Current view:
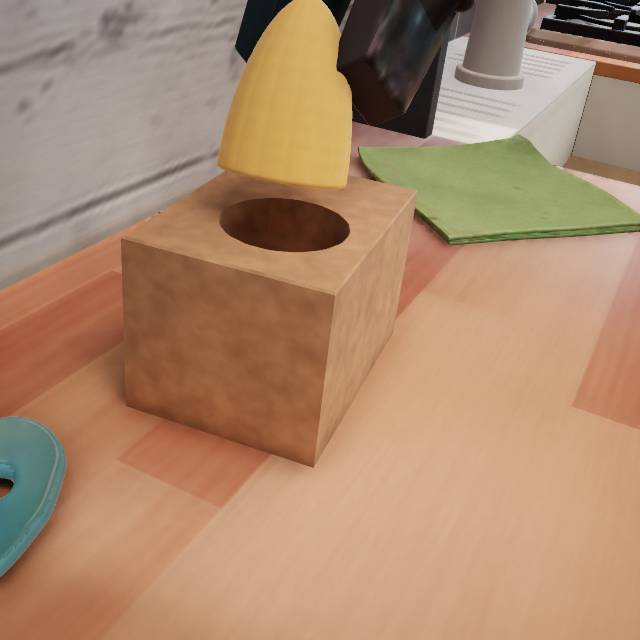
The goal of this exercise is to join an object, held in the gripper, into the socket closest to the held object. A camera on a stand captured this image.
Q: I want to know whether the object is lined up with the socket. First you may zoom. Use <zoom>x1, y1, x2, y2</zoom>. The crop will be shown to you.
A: <zoom>70, 0, 460, 390</zoom>
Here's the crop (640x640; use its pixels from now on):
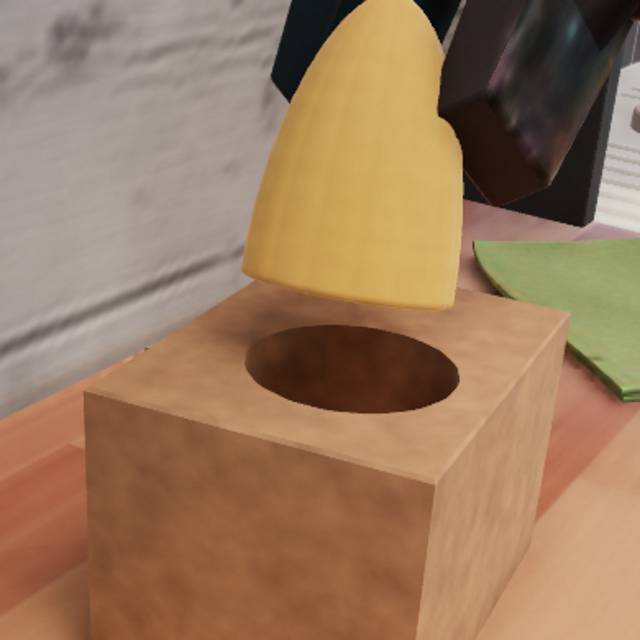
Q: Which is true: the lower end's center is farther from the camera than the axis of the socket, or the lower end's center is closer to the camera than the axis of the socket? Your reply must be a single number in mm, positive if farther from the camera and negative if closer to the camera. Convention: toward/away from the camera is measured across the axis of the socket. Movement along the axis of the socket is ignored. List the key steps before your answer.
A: Lower end at (346, 290), socket at (352, 366)
Gap along the axis ≈ 10.9 mm
Pushed straight in, it lands at (341, 357)
Its miss has a component of 8.2 px farther from the camera
Scale that way ≈ 2.57 px/mm
Offset = 8.2 / 2.57 = 3.2 mm
Answer: +3.2
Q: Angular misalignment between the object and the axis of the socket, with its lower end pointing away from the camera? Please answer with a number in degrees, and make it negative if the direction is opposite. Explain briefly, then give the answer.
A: If it were straight, the object would be seen about 70° from end-on
It's seen about 85° from end-on
Its top leans 85 - 70 = 15° farther from the camera, so its lower end points closer to the camera
Answer: -15
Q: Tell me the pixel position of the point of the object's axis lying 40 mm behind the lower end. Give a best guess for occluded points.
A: (390, 13)
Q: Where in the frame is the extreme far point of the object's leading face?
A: (346, 281)
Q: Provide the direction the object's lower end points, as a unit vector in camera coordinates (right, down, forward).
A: [-0.17, 0.95, 0.26]
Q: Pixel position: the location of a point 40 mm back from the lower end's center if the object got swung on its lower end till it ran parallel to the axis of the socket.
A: (369, 12)
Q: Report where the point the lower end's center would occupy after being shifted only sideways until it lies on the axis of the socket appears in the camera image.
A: (358, 299)
